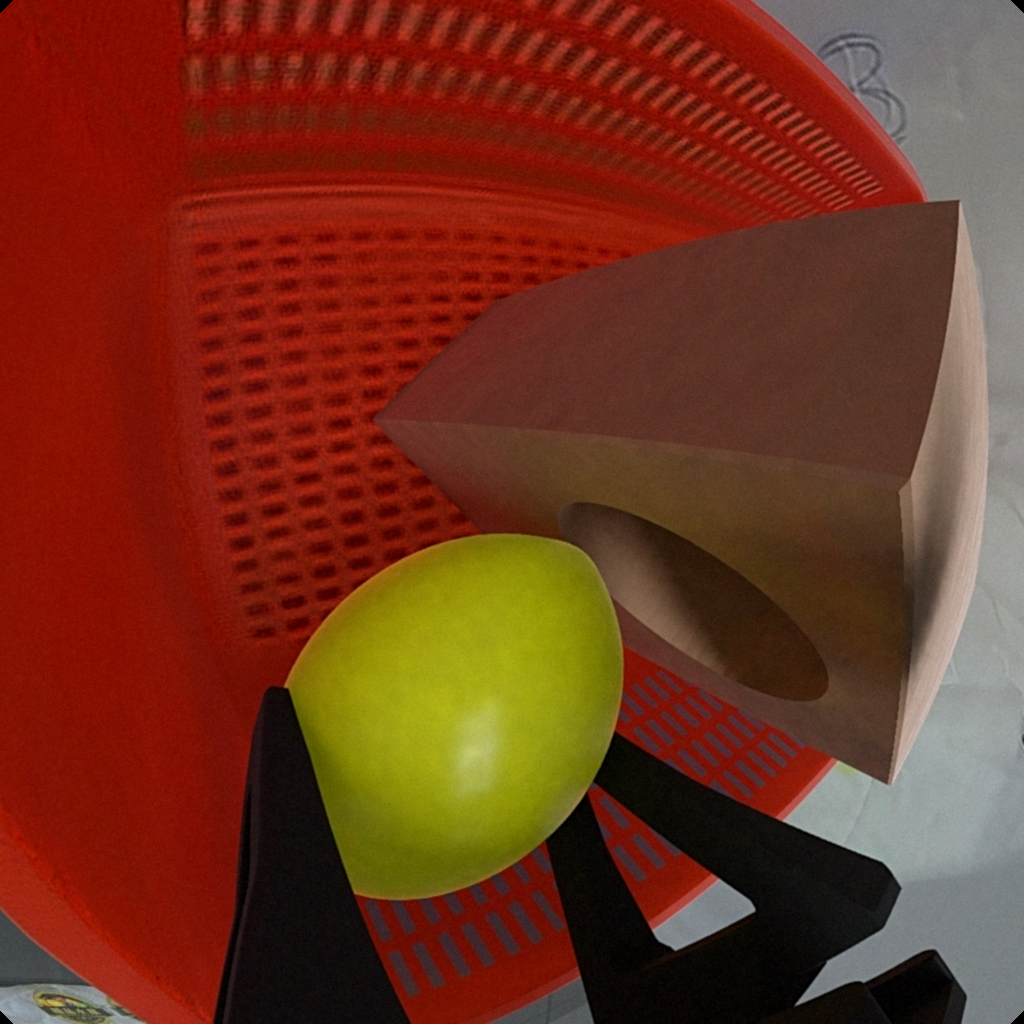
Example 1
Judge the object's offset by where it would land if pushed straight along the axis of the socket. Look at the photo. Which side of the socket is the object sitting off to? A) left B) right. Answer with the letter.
A
